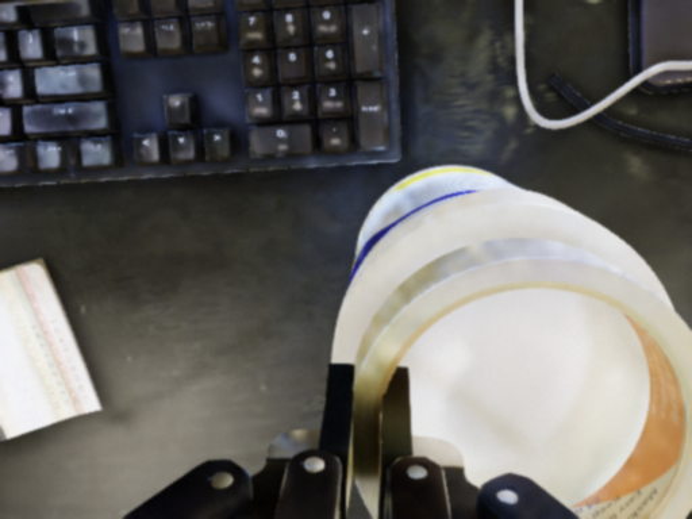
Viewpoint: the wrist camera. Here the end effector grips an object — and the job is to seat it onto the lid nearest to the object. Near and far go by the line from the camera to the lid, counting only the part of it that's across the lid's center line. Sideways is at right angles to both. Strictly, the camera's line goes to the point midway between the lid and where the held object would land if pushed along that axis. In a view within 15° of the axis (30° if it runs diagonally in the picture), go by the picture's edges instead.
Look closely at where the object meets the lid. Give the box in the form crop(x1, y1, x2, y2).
crop(262, 89, 692, 519)
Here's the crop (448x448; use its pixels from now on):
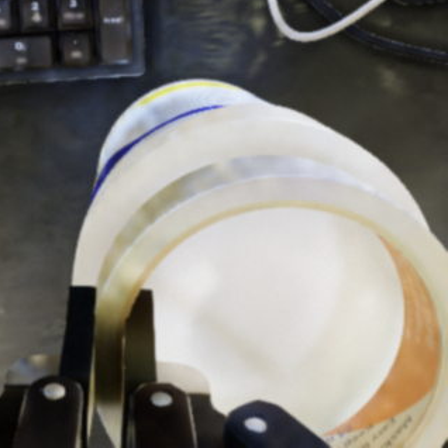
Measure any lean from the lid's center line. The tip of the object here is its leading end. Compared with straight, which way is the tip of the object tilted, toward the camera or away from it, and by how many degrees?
Toward the camera, 2.8°
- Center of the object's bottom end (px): (260, 322)
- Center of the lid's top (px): (255, 310)
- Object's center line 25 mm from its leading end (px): (280, 363)
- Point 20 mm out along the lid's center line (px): (267, 336)
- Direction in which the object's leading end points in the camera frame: [0.03, -0.21, 0.98]
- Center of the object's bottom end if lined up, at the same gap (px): (260, 322)
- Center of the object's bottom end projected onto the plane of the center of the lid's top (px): (255, 309)
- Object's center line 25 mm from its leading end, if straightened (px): (277, 359)
